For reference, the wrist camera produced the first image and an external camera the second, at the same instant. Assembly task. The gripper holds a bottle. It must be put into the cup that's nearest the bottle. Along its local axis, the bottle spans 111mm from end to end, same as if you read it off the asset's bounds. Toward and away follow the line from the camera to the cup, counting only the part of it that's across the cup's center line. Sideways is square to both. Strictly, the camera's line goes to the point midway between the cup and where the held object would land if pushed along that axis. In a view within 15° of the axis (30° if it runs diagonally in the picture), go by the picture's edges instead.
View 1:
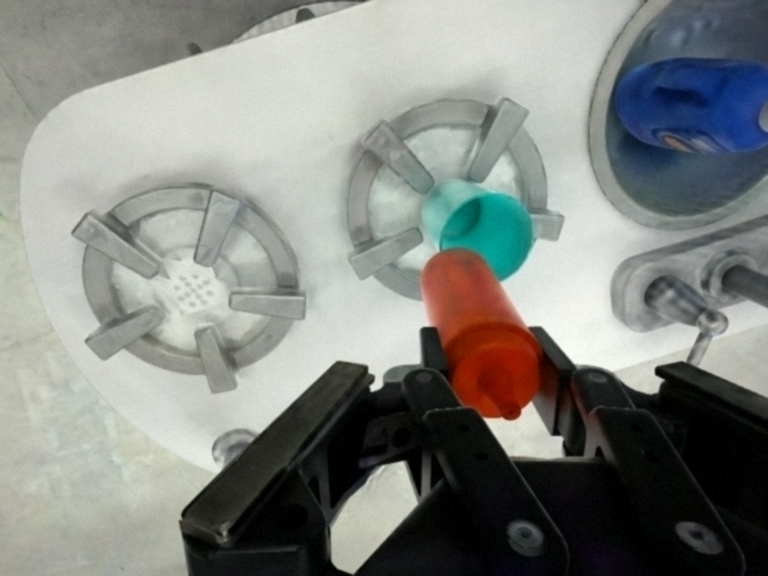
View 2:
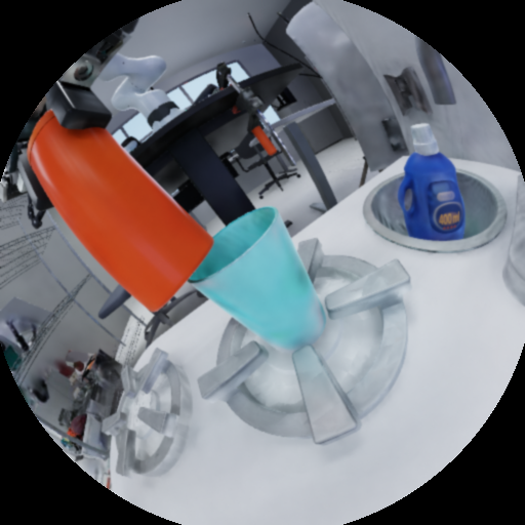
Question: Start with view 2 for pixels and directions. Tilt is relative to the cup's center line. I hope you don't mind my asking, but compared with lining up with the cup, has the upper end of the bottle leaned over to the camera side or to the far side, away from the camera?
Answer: Far side
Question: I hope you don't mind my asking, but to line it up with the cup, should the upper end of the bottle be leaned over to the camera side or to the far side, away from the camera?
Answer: Camera side
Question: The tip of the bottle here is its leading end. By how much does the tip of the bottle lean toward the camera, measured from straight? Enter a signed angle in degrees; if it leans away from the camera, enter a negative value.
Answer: 7.7°
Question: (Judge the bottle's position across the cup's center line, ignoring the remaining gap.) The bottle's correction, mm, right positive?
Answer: 22.9 mm
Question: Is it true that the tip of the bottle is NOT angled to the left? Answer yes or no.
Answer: yes
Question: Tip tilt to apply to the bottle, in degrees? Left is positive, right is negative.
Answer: +5.0°
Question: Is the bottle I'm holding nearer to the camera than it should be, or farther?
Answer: It's nearer than it should be.
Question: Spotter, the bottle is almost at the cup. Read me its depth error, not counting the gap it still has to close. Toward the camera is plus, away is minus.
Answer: +8.5 mm
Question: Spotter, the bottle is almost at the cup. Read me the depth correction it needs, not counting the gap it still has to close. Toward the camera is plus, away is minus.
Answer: -8.5 mm
